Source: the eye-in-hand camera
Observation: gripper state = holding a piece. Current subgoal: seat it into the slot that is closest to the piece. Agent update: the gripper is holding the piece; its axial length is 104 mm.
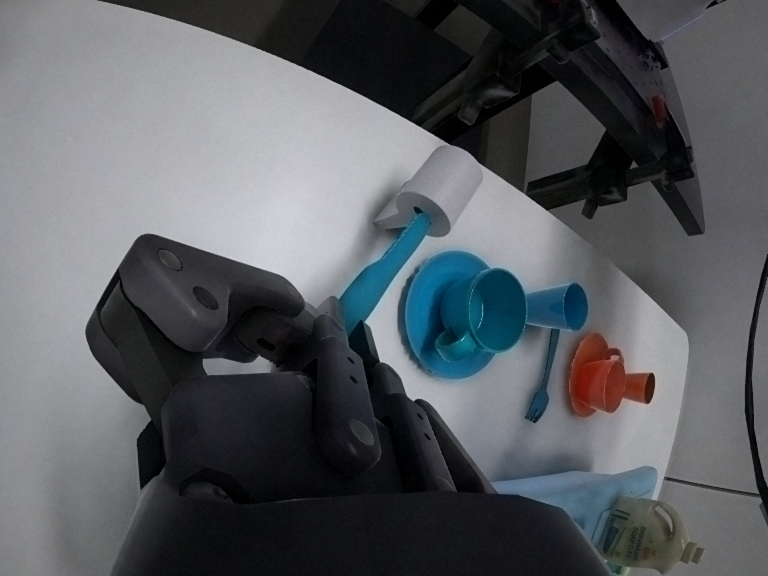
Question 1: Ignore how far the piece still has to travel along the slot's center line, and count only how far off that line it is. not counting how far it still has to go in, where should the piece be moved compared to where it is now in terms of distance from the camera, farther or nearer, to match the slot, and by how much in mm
farther, 6.4 mm
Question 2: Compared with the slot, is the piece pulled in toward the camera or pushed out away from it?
Pulled in
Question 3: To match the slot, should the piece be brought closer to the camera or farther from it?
Farther
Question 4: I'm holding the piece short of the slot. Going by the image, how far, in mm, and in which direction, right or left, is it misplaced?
2.5 mm, right
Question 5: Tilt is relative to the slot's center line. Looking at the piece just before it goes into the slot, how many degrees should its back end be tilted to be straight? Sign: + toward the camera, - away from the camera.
-11°
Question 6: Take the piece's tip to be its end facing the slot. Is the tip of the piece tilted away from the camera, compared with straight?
Yes
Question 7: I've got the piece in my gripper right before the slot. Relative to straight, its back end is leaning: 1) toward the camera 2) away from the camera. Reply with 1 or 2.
1
